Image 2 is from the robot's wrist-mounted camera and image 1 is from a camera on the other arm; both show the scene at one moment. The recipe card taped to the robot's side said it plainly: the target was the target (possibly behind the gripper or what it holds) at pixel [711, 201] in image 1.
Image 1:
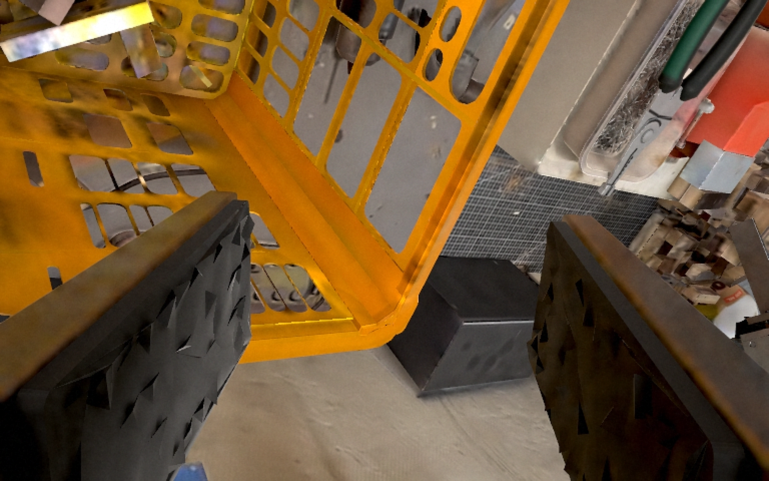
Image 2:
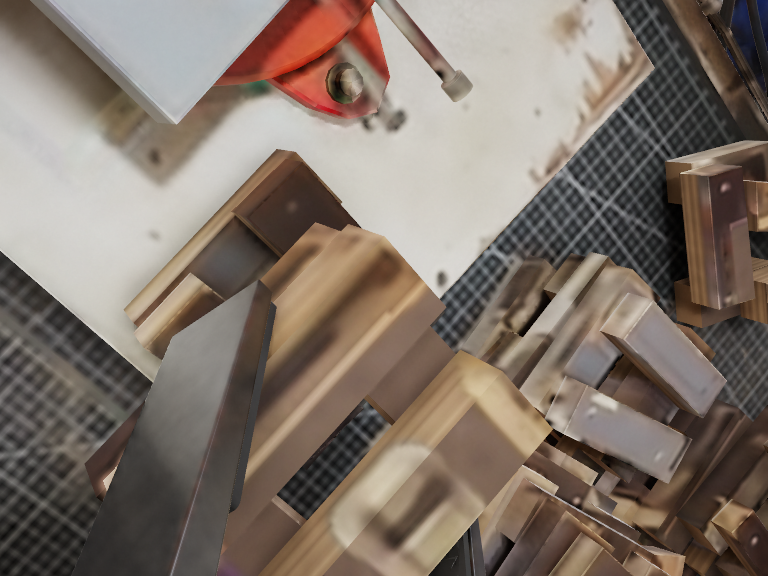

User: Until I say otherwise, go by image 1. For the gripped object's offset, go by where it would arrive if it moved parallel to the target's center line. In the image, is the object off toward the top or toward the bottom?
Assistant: Bottom
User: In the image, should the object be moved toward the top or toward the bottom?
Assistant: Top
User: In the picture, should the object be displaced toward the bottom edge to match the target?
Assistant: No
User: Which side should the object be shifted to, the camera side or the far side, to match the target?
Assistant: The far side, 2 mm.
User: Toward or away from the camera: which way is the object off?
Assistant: Toward the camera
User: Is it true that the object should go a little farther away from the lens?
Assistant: Yes
